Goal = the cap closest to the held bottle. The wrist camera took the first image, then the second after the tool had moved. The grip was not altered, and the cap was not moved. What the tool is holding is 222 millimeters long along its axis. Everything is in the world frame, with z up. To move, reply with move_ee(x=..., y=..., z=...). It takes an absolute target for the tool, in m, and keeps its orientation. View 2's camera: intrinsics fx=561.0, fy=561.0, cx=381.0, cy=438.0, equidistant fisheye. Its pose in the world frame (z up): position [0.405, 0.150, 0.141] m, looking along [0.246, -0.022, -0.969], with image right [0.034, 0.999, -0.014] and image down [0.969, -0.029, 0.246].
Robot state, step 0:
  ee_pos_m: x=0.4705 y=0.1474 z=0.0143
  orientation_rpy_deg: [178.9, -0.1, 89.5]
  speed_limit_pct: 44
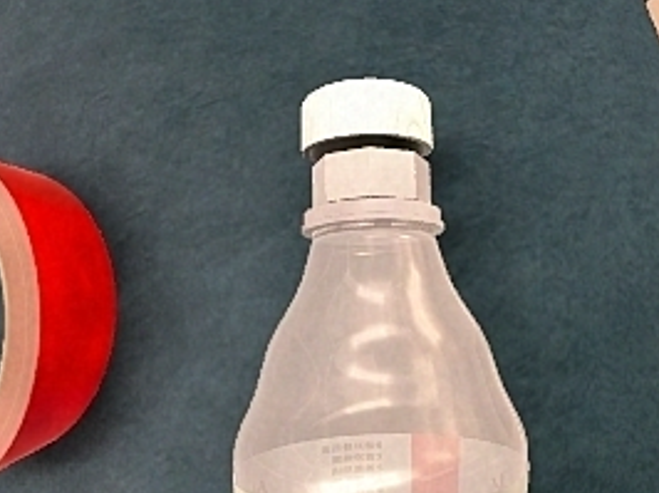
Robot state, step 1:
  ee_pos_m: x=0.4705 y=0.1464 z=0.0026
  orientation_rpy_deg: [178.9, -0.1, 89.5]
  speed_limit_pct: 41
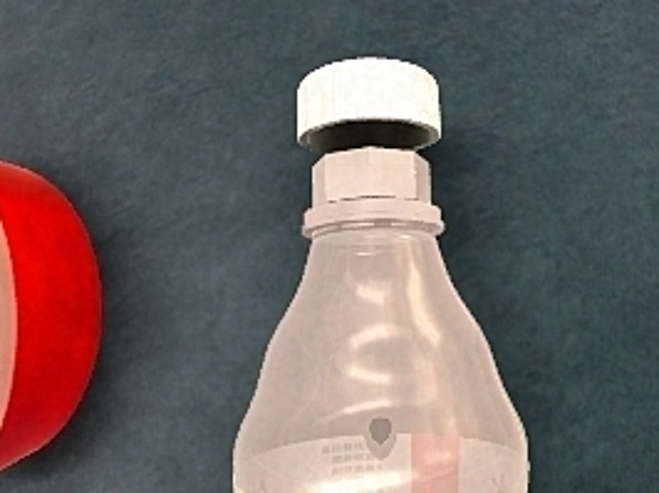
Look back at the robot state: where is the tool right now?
x=0.4705 y=0.1464 z=0.0026
